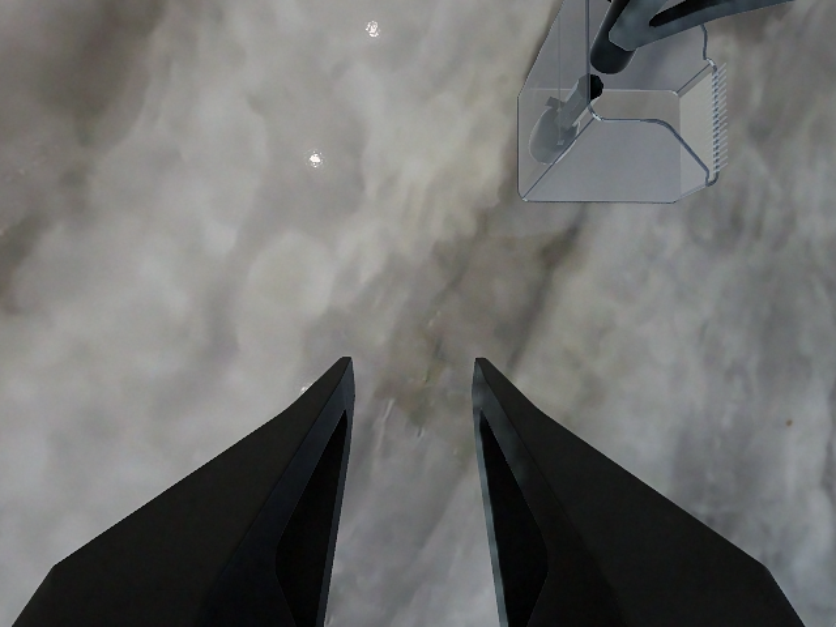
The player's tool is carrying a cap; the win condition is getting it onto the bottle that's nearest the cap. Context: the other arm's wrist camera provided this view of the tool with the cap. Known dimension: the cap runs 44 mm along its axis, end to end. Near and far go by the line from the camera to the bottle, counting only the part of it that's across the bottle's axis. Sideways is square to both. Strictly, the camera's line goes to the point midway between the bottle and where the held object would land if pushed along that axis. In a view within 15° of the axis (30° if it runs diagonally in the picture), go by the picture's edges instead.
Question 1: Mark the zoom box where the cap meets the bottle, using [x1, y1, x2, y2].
[530, 20, 670, 160]
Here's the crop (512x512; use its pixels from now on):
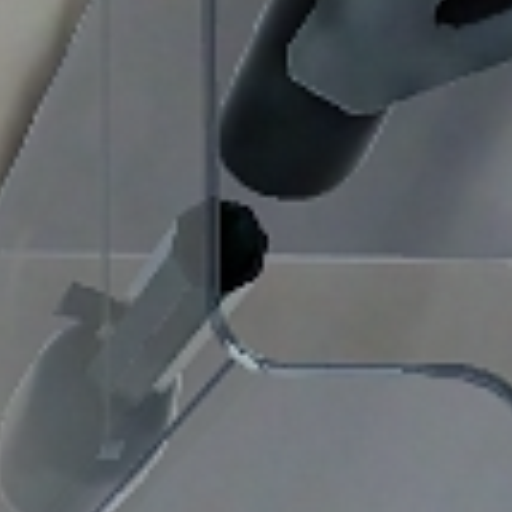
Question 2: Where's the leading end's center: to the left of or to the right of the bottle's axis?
Left
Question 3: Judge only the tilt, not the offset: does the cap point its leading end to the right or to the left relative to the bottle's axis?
Right
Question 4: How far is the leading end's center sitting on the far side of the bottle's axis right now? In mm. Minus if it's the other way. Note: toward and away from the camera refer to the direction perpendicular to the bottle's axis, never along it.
-5.9
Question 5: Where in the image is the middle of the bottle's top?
[219, 245]
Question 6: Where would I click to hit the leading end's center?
[291, 135]
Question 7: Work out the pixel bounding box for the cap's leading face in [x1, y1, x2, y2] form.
[214, 70, 368, 200]
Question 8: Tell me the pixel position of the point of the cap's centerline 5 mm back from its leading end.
[305, 105]
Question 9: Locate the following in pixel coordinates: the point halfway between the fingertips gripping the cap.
[308, 11]
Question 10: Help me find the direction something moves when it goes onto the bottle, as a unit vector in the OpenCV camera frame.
[-0.02, 0.03, 1.00]
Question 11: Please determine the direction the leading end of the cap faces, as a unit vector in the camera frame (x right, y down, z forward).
[0.08, 0.18, 0.98]
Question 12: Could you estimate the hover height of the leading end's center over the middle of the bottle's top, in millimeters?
32.2 mm
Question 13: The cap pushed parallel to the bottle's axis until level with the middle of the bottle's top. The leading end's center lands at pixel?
[191, 269]
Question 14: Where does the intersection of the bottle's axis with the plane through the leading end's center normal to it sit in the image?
[324, 107]
